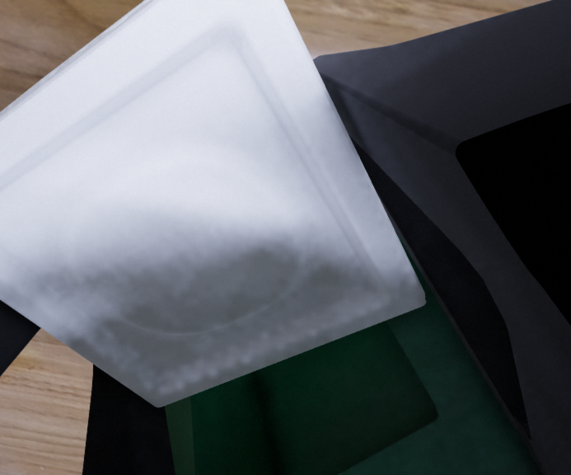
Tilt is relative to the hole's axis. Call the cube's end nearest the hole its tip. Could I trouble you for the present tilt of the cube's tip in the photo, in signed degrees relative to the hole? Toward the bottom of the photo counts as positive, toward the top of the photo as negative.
+11°
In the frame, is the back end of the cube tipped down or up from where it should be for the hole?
up
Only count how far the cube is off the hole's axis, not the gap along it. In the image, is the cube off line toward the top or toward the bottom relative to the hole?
Toward the top
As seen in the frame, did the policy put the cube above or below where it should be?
Above
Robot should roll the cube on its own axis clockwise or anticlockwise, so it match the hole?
anticlockwise
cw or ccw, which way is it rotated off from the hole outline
cw
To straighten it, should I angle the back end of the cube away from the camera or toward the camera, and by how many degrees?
Away from the camera, 2 degrees
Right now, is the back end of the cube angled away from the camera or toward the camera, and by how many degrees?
Toward the camera, 2 degrees
